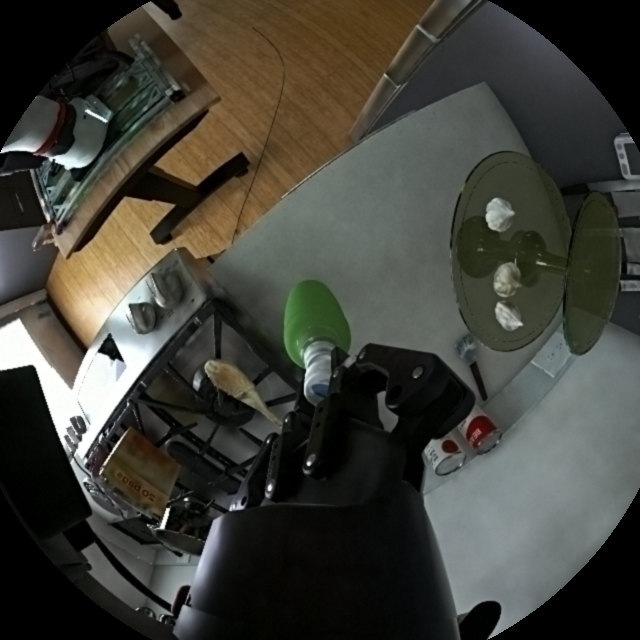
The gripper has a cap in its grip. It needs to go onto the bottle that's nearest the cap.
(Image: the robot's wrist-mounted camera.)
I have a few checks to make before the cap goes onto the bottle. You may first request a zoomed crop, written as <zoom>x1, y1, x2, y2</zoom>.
<zoom>280, 330, 380, 430</zoom>
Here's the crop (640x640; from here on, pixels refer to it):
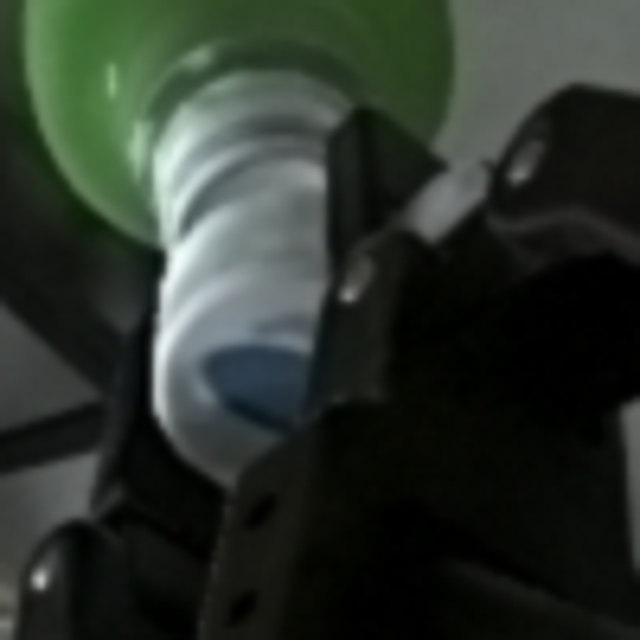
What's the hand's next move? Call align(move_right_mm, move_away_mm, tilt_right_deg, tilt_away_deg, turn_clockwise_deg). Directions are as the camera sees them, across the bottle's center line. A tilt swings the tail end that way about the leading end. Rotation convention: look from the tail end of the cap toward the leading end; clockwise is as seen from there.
align(-0.6, 2.3, 6, 2, 0)
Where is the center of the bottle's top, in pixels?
(279, 244)
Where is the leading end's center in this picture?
(298, 307)
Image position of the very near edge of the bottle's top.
(258, 151)
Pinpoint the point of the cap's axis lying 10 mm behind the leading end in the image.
(298, 357)
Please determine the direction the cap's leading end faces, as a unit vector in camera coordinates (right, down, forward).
[0.02, -0.32, 0.95]
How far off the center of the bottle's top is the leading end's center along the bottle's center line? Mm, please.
18 mm
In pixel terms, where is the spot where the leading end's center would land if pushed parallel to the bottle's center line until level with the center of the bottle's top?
(280, 227)
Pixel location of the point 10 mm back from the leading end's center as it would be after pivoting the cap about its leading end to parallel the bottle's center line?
(309, 357)
